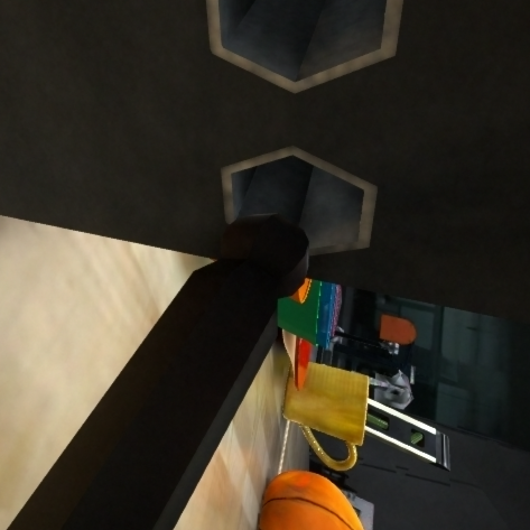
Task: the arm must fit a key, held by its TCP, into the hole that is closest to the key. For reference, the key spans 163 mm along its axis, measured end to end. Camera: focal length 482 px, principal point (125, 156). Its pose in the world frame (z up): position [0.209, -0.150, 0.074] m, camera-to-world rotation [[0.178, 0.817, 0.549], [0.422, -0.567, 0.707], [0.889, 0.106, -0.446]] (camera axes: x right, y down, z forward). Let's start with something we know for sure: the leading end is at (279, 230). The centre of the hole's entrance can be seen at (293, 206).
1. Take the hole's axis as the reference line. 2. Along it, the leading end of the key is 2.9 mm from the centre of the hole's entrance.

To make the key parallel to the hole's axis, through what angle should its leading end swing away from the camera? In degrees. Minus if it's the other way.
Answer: 5.7
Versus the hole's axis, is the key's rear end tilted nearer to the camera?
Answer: No
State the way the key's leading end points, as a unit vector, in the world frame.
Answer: [-0.06, 0.97, 0.22]
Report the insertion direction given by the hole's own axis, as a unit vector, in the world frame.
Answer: [0.00, 1.00, 0.00]
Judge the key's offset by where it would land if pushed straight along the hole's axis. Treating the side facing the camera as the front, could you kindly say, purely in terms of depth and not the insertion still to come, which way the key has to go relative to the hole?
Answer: Toward the front
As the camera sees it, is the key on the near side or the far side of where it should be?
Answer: the far side
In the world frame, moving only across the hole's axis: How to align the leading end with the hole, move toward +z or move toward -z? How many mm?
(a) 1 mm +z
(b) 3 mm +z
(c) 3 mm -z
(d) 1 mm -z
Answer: a
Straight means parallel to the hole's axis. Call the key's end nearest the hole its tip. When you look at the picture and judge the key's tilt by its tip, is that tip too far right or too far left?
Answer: The tip is too far right.
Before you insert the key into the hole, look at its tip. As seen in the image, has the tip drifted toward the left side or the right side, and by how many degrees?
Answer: The right side, 12.1 degrees
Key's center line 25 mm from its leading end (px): (155, 424)
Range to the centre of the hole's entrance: 5.9 cm
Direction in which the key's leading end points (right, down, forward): [0.60, -0.57, 0.56]
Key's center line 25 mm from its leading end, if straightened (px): (216, 449)
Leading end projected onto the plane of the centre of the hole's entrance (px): (284, 213)
